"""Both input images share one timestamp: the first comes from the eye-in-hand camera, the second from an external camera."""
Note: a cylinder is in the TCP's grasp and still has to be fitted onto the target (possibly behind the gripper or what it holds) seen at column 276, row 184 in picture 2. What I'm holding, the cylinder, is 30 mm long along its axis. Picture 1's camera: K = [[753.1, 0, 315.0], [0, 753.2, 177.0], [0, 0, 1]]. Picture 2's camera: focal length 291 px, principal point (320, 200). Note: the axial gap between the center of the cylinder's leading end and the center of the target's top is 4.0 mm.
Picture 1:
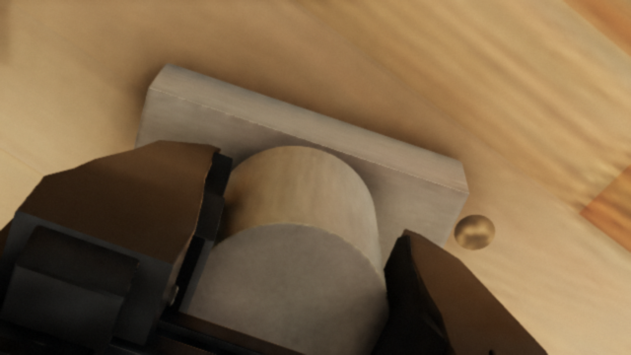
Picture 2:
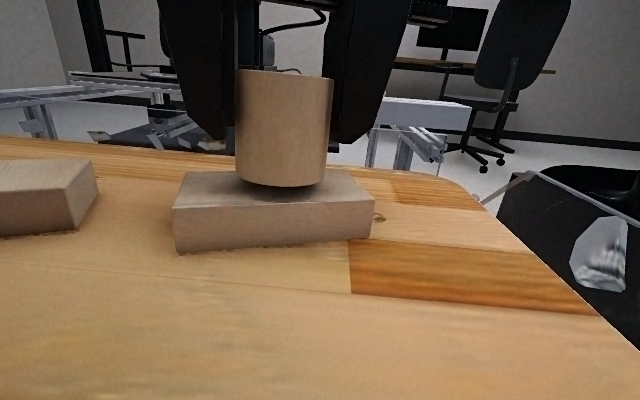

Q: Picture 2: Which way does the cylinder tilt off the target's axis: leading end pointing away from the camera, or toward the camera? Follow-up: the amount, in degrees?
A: Toward, 4 deg
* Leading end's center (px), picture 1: (294, 221)
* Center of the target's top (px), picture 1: (287, 209)
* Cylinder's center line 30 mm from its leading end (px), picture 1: (286, 313)
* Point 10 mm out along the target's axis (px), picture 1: (282, 237)
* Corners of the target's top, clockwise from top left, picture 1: (146, 86), (471, 194), (411, 318), (112, 224)
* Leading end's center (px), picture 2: (281, 172)
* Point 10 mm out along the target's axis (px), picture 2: (277, 155)
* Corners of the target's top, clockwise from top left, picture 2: (184, 171), (345, 169), (376, 199), (169, 208)
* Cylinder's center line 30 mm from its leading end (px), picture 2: (285, 75)
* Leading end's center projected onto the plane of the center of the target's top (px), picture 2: (280, 184)
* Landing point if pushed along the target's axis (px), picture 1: (296, 210)
